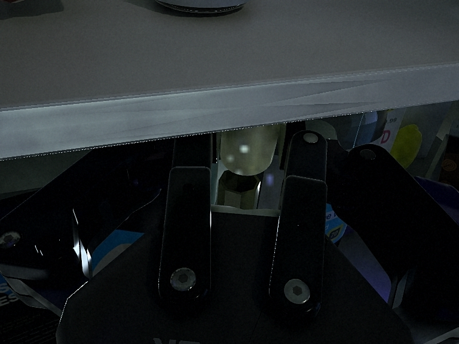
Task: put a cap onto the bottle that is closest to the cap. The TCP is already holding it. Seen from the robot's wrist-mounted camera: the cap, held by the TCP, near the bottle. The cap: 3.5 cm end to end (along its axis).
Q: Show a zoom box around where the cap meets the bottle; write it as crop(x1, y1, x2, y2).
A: crop(170, 100, 290, 220)
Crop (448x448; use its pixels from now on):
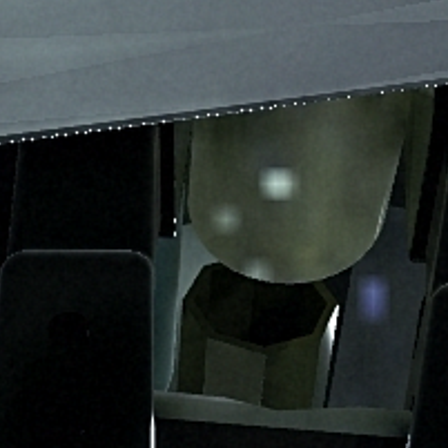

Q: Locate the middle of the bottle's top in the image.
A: (260, 301)

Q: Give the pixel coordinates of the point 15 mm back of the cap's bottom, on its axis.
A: (295, 128)

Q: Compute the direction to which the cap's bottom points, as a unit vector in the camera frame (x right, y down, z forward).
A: [-0.04, 0.60, 0.80]

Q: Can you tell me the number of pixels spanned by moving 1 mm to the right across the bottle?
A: 7.5

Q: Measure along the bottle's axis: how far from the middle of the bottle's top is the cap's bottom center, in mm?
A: 16 mm

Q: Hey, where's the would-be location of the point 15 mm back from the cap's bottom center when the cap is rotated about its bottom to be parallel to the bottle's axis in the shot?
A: (297, 109)

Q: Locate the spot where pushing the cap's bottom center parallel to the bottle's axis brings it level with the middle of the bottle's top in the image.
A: (275, 304)

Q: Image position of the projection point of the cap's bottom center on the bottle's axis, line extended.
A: (270, 206)

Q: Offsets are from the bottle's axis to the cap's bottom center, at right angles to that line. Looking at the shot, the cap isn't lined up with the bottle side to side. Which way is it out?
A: Right

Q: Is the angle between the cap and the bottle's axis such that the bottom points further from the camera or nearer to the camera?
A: Further

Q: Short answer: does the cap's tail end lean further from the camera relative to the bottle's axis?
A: No
